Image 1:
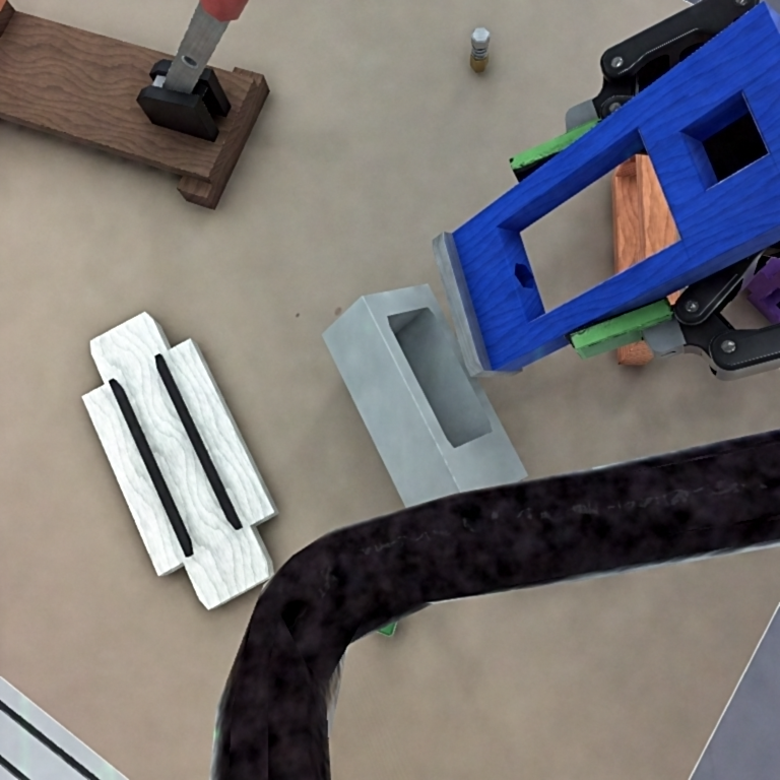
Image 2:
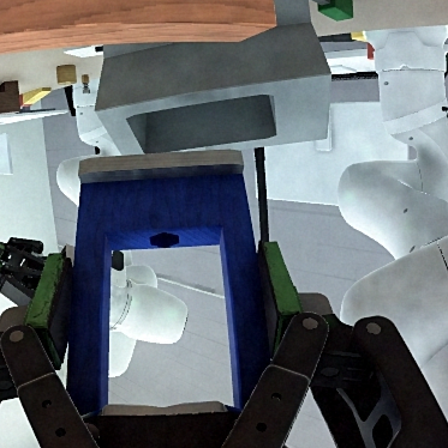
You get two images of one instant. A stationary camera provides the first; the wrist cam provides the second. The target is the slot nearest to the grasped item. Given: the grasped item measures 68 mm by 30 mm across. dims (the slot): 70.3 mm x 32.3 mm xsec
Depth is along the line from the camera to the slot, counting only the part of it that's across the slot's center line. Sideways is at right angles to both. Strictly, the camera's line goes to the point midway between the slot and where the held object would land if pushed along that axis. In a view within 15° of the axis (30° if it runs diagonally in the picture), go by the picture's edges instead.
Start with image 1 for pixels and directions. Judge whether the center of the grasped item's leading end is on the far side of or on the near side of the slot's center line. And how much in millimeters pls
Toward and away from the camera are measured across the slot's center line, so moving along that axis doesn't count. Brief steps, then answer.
Image 1: leading end at (470, 308), slot at (440, 374)
Image 2: leading end at (161, 174), slot at (203, 126)
Let g be the gap along the axis, d the offset away from image 1's camera, and s the offset downward in image 1
s ≈ -16.5 mm
In image 1 it looks 28.8 mm out along the axis: 0.74 g + 0.67 d + 0.02 s = 28.8
In image 2 it looks 20.2 mm out along the axis: 0.76 g - 0.6 d - 0.25 s = 20.2
Solving: g = 29.6 mm, d = 10.7 mm
So: 10.7 mm to the far side
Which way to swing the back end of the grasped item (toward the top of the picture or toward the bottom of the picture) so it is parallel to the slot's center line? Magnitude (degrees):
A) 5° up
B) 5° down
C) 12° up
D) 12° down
A
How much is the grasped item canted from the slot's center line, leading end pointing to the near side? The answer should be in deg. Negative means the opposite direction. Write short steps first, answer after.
Leading end at (470, 308)
50 mm back along its center line: (556, 256)
If it were straight, that would be at (549, 248)
The difference has a component of 1.2 px to the far side
At about 1.24 px/mm, that's 1.2 / 1.24 = 1.0 mm
Its back end leans asin(1.0 / 50) = 1° that way, so its leading end points to the near side
So: 1
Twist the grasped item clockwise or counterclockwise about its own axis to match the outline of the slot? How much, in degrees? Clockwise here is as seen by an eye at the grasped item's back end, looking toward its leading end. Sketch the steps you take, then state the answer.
Across its leading end, its midline runs from (451, 243) to (491, 377)
Matched to the slot, that would run from (441, 243) to (501, 375)
So it's rolled about 13° clockwise
So: 13° counterclockwise
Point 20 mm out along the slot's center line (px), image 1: (466, 355)
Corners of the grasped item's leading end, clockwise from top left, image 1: (429, 239), (473, 247), (512, 377), (468, 377)
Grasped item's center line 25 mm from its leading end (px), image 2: (163, 223)
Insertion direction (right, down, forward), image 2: [0.05, -0.86, 0.51]
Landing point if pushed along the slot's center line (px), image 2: (163, 123)
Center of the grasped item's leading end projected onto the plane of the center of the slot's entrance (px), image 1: (432, 338)
